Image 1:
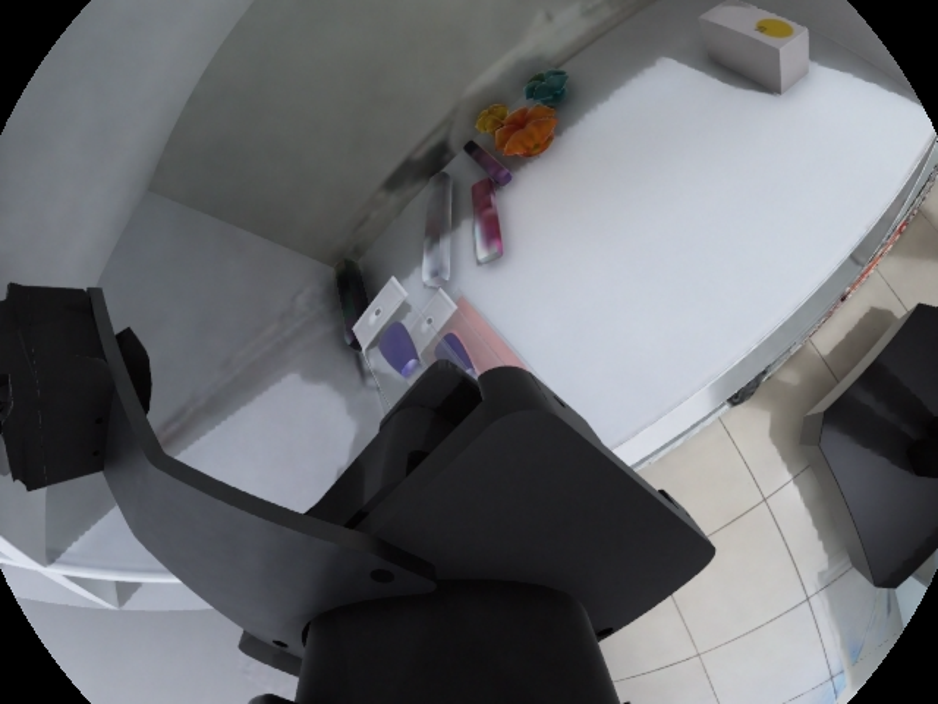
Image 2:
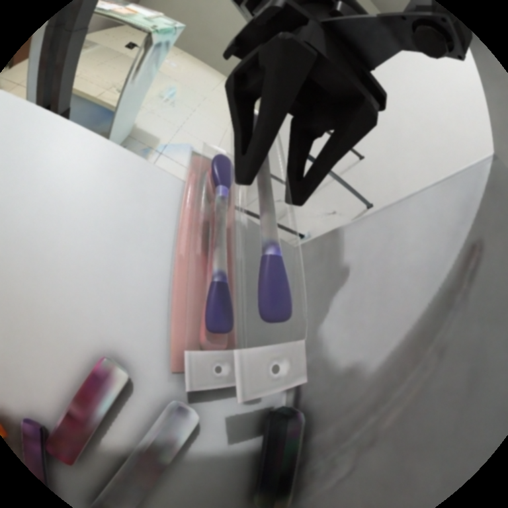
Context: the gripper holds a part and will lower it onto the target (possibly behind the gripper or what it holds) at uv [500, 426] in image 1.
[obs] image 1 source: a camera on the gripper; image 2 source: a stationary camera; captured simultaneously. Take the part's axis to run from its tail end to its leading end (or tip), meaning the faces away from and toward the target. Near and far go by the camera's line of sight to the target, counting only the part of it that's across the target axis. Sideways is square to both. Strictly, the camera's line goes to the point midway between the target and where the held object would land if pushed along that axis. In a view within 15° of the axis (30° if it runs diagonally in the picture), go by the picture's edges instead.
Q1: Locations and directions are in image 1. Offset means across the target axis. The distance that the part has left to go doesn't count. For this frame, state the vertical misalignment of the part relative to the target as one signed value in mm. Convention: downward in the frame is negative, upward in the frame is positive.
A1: +6 mm
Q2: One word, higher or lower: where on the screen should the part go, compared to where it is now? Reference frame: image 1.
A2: lower
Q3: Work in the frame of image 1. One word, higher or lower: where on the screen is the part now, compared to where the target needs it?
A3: higher
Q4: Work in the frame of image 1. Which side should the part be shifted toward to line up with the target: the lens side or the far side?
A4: the lens side
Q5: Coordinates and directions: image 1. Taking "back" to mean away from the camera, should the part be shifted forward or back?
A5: forward
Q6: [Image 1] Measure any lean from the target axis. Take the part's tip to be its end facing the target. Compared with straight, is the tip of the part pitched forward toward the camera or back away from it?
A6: The tip is pitched back away from the camera.
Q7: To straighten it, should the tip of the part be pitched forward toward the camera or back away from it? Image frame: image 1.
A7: The tip should be pitched forward toward the camera.
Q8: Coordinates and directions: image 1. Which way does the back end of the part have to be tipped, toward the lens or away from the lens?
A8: Away from the lens
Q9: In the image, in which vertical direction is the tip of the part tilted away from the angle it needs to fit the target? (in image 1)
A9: Down
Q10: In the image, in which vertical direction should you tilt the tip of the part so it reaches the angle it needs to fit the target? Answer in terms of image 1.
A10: Up
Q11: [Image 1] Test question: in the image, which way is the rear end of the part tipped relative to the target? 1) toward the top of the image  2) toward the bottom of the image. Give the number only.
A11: 1
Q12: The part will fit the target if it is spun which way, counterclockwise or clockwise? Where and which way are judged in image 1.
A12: clockwise
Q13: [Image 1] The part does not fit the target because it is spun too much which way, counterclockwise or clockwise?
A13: counterclockwise
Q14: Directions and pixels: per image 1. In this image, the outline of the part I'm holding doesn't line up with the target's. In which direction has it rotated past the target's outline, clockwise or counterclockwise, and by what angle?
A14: Counterclockwise, 2.7°.
